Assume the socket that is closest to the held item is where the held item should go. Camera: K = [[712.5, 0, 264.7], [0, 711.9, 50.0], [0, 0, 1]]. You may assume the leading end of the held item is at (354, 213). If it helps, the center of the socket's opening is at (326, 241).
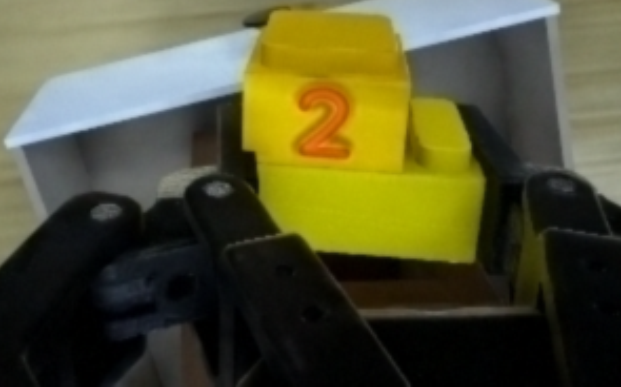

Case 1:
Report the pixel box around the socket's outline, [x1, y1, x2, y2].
[228, 206, 441, 283]

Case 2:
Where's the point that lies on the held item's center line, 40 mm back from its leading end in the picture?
(367, 44)

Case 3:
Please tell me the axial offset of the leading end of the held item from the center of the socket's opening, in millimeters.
19.4 mm

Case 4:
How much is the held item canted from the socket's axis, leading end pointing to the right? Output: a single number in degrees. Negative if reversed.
0

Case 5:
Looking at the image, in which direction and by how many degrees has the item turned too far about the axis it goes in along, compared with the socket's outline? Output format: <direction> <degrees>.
clockwise 10

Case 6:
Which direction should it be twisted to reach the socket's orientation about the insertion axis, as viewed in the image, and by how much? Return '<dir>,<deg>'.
counterclockwise,10

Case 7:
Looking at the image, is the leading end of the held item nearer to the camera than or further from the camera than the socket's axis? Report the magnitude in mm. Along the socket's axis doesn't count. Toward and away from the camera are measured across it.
nearer, 18.6 mm

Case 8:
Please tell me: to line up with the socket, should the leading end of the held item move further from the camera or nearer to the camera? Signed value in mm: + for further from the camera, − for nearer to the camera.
18.6

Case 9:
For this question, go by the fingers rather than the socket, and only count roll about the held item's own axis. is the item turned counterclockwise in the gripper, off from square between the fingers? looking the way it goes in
no

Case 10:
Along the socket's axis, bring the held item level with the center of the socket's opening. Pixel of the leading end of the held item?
(349, 287)

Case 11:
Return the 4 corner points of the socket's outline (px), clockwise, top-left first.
(228, 208), (404, 206), (441, 279), (231, 283)

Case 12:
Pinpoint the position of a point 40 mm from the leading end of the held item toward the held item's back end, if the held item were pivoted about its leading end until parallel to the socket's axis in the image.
(366, 43)
